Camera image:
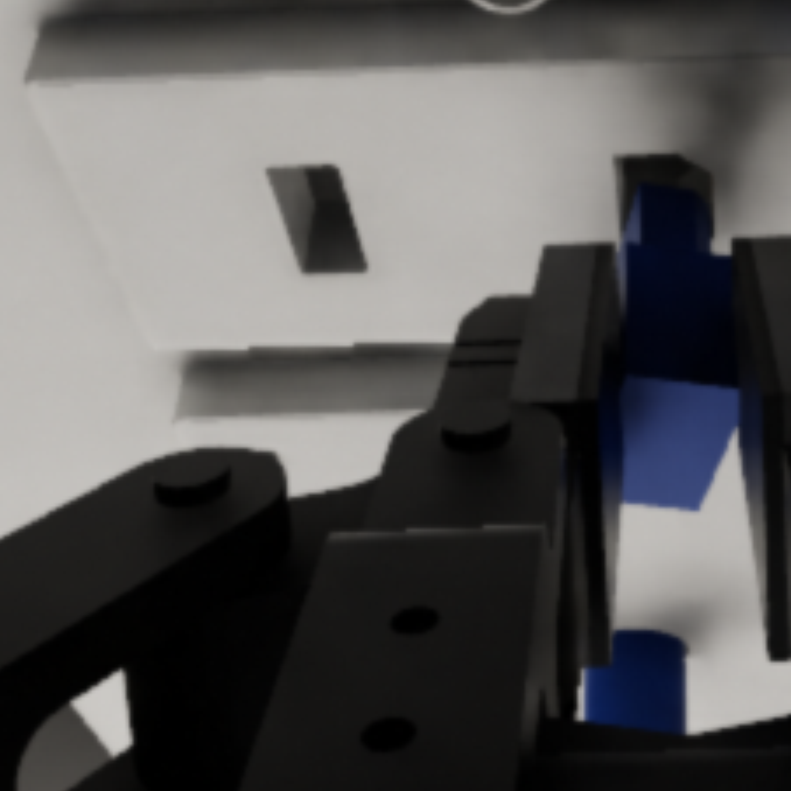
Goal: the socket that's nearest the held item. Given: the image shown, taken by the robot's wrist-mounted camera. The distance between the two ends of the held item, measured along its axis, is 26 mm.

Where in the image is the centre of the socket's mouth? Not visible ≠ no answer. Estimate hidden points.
[664, 208]
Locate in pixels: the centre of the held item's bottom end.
[659, 238]
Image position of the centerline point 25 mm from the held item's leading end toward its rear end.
[664, 436]
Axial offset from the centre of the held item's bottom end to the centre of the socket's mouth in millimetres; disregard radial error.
1 mm
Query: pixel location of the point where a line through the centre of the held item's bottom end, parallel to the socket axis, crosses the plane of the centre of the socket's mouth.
[659, 228]
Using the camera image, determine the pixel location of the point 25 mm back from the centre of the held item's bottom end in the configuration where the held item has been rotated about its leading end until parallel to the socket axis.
[663, 448]
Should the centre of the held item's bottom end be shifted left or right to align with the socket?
Right
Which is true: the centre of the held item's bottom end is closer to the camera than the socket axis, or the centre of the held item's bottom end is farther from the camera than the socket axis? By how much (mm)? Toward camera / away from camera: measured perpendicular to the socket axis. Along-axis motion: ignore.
Farther, 4 mm
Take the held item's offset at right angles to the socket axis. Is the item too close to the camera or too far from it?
Too far
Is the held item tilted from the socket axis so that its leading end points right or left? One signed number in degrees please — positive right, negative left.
0
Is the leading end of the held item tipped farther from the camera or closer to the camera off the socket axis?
Farther
